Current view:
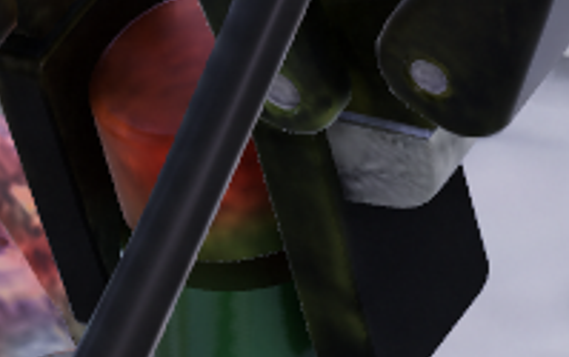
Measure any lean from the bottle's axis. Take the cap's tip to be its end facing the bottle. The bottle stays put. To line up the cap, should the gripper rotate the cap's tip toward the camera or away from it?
Rotate the tip 3.7° toward the camera.
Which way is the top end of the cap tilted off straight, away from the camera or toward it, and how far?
Toward the camera, 3.7 degrees
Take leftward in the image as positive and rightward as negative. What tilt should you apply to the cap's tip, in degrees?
11.4°
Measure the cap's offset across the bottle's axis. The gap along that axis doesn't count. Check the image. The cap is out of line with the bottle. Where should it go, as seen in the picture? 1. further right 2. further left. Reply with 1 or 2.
2
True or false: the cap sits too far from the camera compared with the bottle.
True
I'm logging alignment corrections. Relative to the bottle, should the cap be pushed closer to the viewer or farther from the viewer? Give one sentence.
It should be pushed closer to the viewer.
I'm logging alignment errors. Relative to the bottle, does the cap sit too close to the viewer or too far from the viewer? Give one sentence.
It sits too far from the viewer.
